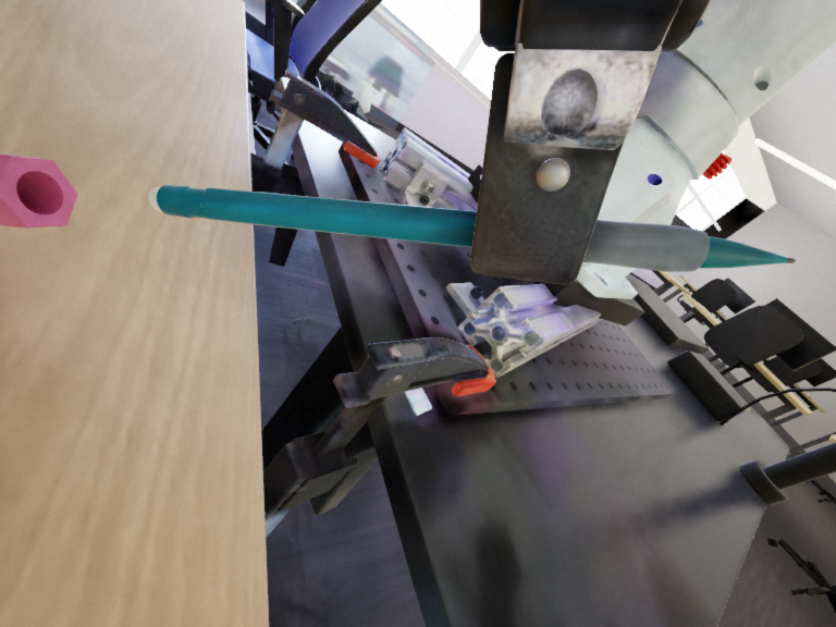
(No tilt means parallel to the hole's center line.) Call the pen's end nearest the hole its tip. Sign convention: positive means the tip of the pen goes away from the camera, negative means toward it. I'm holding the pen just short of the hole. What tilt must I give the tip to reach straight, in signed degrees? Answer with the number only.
-8
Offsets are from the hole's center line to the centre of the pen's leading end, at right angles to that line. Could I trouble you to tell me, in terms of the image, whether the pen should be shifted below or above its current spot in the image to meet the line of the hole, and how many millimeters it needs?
Below, 1.5 mm
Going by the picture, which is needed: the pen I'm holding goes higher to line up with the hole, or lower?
lower
